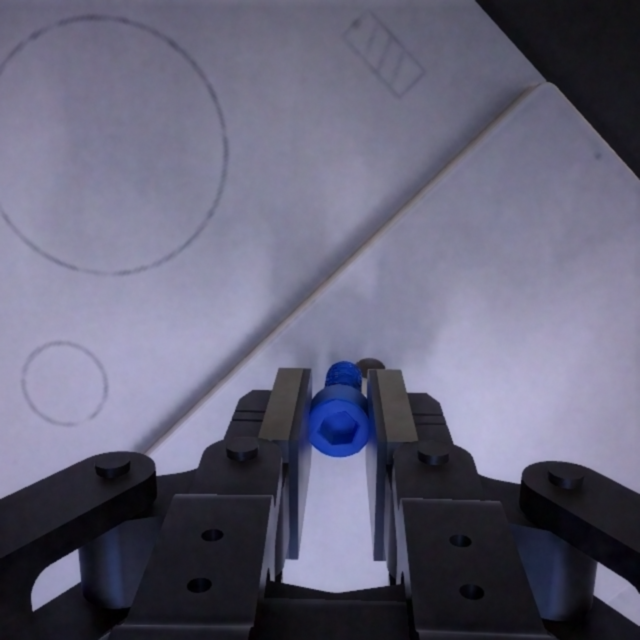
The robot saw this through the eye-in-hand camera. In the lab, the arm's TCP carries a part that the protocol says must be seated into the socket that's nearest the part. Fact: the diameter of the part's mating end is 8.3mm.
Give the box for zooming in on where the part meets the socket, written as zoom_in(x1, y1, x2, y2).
zoom_in(270, 310, 400, 440)
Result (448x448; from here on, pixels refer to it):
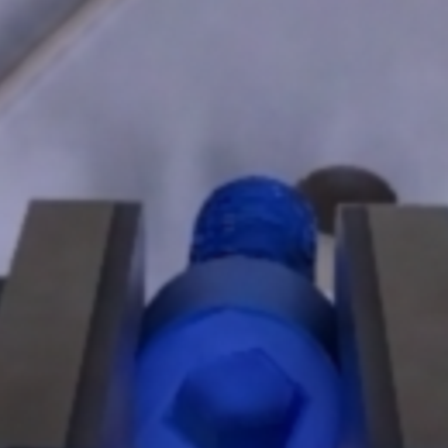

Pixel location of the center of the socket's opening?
(342, 229)

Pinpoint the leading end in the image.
(255, 231)

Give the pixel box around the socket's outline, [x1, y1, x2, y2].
[277, 166, 406, 292]

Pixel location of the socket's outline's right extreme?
(407, 234)

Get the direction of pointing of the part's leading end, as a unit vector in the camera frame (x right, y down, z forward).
[0.08, -0.29, 0.95]

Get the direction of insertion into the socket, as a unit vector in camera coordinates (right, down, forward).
[0.06, -0.20, 0.98]

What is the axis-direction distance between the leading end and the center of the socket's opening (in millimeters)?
5 mm

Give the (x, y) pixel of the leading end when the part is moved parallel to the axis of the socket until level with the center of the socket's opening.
(258, 213)

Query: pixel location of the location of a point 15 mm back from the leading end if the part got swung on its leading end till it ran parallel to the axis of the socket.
(247, 296)

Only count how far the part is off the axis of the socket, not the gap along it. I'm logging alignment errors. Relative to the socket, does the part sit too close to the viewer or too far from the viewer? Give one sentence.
It sits too close to the viewer.

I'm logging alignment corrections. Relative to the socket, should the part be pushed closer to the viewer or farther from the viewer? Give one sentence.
It should be pushed farther from the viewer.

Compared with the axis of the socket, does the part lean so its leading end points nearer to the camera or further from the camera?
Nearer

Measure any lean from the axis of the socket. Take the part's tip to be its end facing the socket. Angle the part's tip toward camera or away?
away
